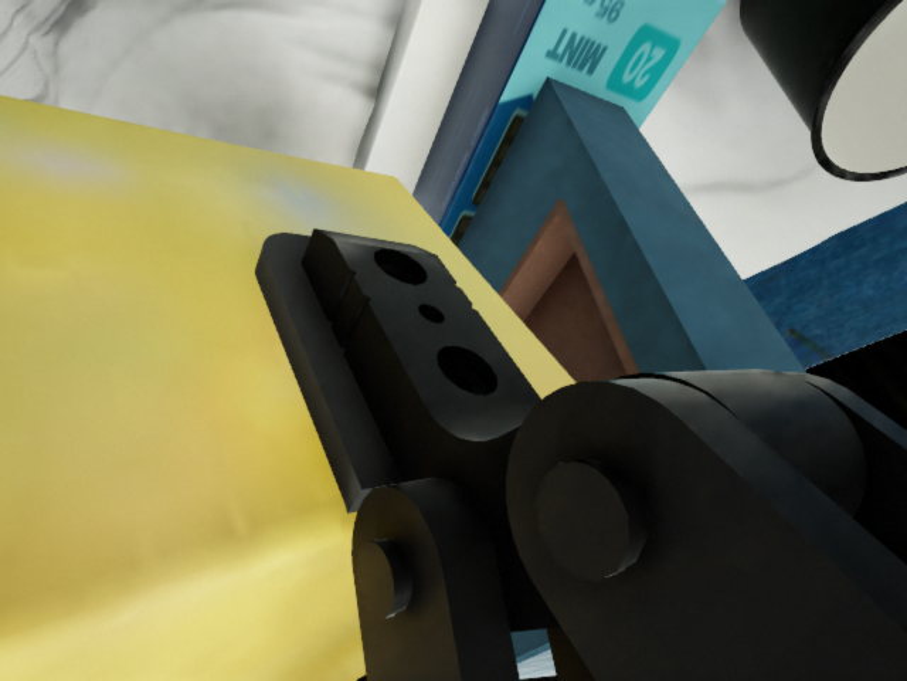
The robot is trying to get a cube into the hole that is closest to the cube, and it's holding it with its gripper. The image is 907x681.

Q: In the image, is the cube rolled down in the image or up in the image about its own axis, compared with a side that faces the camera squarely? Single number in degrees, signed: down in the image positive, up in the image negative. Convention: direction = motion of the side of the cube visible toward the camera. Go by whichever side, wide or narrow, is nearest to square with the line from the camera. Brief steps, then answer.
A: Across its leading end, its midline runs from [342, 302] to [504, 559]
Square to the camera, that would run from [385, 251] to [438, 581]
So it's rolled about 35° up in the image
Answer: -35
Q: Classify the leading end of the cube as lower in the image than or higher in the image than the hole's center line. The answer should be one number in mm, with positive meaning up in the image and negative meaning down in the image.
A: -6.0
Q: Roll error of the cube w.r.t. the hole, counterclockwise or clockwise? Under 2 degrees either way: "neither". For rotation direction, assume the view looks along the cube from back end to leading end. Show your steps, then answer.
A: Across its leading end, its midline runs from [342, 302] to [504, 559]
Matched to the hole, that would run from [350, 287] to [489, 572]
So it's rolled about 9° counterclockwise
Answer: counterclockwise
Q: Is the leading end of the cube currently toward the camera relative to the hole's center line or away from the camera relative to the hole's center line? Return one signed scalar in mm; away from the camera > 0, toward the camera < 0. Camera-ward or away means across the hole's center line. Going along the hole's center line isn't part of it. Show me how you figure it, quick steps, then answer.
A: Leading end at [410, 410], hole at [523, 398]
Gap along the axis ≈ 41.1 mm
Pushed straight in, it lands at [571, 428]
Its miss has a component of 50.6 px toward the camera
Scale that way ≈ 2.11 px/mm
Offset = 50.6 / 2.11 = 24.0 mm
Answer: -24.0
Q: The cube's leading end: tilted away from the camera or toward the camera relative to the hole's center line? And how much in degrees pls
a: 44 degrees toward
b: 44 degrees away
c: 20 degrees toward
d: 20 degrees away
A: d
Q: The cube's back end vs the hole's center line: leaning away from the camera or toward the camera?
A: toward
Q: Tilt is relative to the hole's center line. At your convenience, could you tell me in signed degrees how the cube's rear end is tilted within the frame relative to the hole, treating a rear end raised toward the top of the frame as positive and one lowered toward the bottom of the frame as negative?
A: -12°
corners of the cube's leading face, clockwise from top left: [398, 175], [627, 434], [422, 643], [300, 398]
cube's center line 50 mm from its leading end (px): [143, 456]
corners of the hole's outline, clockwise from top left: [558, 211], [661, 455], [488, 581], [453, 370]
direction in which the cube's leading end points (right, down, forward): [0.73, -0.04, 0.68]
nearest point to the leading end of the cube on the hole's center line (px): [384, 380]
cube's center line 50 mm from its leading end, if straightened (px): [142, 380]
